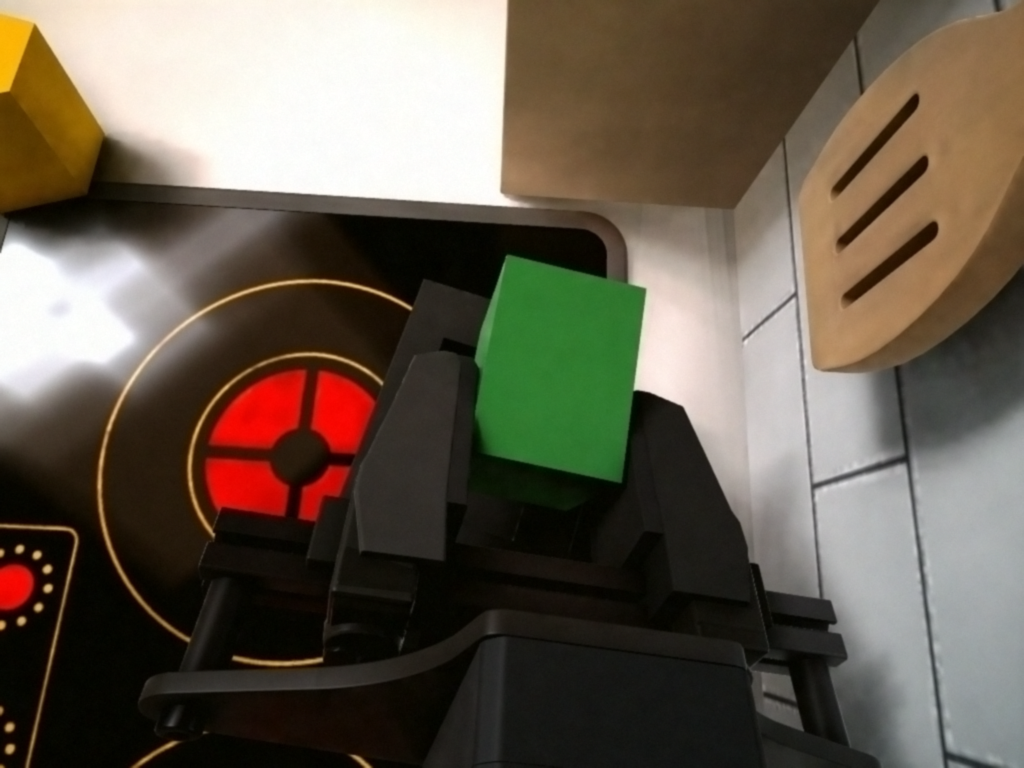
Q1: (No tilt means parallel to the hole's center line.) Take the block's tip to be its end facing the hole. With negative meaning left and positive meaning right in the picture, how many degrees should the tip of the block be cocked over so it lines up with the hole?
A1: 6°

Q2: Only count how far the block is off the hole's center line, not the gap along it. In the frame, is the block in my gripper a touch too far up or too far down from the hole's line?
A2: up

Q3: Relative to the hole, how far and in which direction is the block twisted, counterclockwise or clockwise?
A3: It's twisted 7° counterclockwise.

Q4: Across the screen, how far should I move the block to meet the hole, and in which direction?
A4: 10.1 mm to the left

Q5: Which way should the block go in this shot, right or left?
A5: It should go left.

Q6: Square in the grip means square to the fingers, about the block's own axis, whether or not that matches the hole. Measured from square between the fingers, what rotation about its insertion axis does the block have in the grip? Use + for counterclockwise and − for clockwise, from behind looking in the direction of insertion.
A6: -3°

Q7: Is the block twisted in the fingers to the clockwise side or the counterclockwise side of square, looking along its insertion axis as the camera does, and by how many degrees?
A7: the clockwise side, 3 degrees

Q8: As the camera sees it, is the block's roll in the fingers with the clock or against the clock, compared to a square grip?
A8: with the clock
